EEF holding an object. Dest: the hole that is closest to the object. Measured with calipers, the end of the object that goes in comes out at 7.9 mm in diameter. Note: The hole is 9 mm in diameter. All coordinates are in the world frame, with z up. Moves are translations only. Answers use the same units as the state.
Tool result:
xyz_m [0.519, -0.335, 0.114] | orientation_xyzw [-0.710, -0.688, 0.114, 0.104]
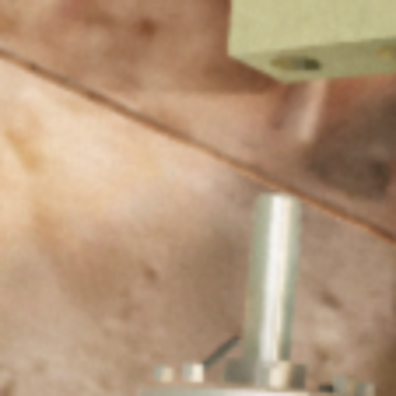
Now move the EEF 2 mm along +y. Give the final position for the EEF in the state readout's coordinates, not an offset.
[0.519, -0.333, 0.114]
